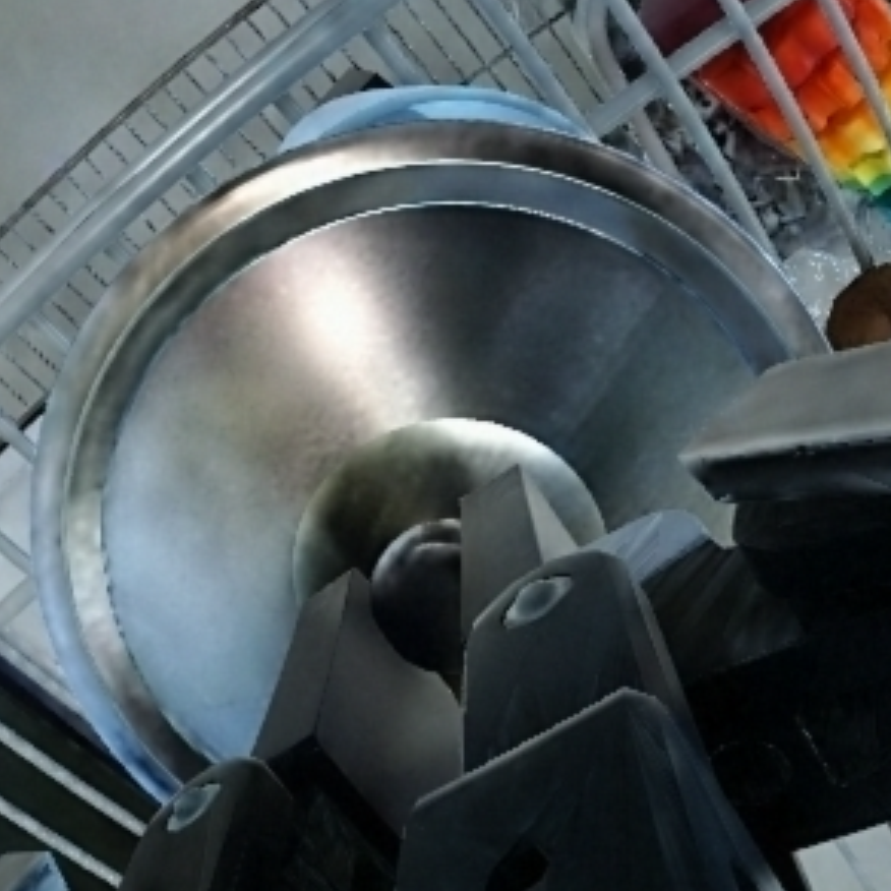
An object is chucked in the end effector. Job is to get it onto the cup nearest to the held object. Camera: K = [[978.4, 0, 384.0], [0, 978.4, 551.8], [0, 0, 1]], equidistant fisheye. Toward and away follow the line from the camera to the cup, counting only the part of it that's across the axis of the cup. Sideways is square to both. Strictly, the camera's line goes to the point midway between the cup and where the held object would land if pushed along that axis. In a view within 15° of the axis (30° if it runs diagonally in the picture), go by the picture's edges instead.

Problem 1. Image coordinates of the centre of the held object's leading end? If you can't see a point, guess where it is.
(451, 561)
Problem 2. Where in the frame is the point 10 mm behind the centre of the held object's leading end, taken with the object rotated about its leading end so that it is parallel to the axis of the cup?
(471, 609)
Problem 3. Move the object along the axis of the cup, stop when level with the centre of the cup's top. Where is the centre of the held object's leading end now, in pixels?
(427, 506)
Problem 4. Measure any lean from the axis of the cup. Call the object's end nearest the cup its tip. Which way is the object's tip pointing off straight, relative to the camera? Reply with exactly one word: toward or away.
away
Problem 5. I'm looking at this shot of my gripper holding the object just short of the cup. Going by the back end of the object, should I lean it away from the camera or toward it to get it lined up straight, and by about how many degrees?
Away from the camera, 15.0°
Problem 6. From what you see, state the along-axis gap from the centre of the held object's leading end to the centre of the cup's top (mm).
13.3 mm
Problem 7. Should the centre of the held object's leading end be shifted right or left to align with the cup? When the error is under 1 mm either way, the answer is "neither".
right
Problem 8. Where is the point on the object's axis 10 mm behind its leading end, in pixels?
(452, 595)
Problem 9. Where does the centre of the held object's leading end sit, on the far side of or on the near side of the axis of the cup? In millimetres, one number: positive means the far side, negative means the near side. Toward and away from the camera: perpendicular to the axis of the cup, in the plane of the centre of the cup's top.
22.4
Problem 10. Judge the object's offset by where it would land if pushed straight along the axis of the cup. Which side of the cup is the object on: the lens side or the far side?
the far side
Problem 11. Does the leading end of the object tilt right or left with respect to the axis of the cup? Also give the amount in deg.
right, 5.4°
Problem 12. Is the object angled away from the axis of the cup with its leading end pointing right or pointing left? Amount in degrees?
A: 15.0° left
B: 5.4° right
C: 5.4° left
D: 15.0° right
B
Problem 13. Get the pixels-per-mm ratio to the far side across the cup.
8.1
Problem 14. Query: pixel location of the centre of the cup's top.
(455, 300)
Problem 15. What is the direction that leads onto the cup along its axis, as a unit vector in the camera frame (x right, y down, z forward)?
[-0.16, -0.51, 0.84]
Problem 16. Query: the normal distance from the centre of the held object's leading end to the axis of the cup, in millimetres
27.0 mm
